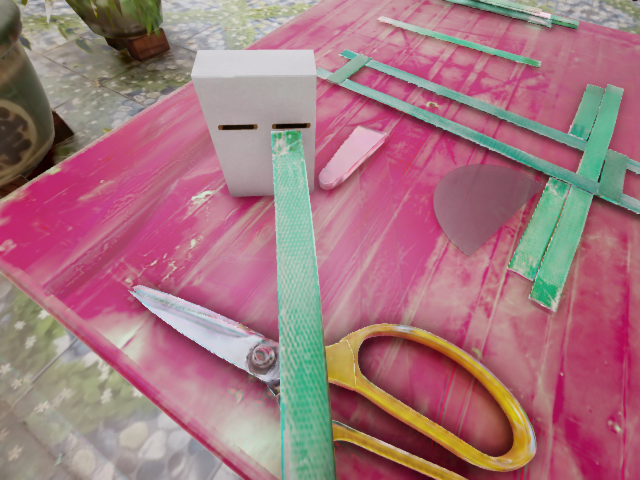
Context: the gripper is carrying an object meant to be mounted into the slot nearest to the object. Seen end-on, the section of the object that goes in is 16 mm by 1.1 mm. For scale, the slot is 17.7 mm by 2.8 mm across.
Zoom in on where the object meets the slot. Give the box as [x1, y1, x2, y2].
[190, 40, 340, 190]
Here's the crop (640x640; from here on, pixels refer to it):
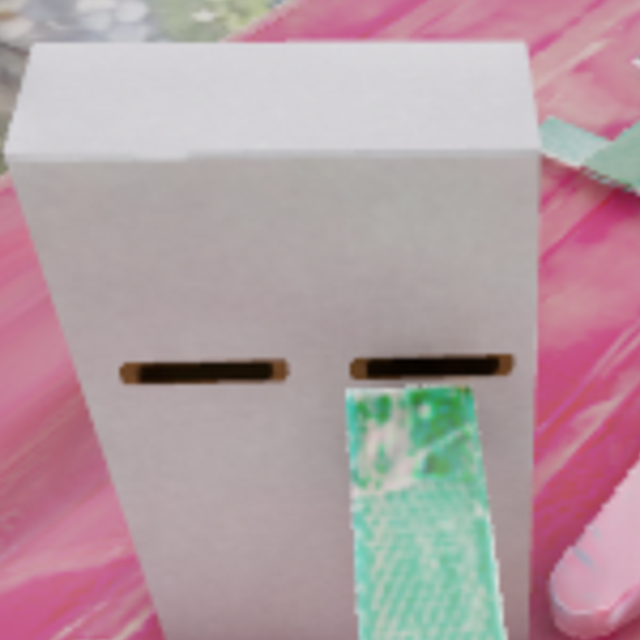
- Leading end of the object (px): [409, 390]
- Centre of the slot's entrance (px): [432, 367]
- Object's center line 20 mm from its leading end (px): [415, 510]
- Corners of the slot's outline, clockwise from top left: [363, 359], [499, 356], [499, 374], [365, 377]
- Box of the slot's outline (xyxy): [363, 356, 499, 377]
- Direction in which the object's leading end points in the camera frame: [-0.09, -0.87, 0.49]
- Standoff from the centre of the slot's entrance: 12.5 mm
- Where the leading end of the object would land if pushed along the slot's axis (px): [407, 327]
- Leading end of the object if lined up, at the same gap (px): [435, 429]
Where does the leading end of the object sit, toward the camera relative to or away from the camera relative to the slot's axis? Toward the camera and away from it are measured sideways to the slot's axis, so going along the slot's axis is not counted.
Toward
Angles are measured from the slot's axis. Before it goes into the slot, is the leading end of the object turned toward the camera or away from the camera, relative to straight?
toward
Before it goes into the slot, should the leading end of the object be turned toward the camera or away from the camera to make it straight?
away
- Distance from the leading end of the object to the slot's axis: 6.6 mm
